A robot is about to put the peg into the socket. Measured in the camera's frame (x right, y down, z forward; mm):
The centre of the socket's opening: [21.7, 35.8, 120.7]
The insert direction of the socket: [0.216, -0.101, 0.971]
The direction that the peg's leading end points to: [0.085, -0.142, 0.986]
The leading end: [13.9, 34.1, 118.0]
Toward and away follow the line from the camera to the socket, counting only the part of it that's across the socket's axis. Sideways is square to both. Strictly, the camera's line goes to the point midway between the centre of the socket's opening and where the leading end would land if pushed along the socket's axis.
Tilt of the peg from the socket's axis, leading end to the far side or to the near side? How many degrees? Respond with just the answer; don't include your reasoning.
1° to the near side
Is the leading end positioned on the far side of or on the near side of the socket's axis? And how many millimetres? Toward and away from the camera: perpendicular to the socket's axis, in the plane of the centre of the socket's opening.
1 mm to the near side
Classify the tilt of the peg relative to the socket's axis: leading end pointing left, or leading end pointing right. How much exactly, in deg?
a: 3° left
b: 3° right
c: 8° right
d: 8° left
d
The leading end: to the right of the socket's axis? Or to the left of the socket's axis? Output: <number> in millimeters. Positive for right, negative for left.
-7
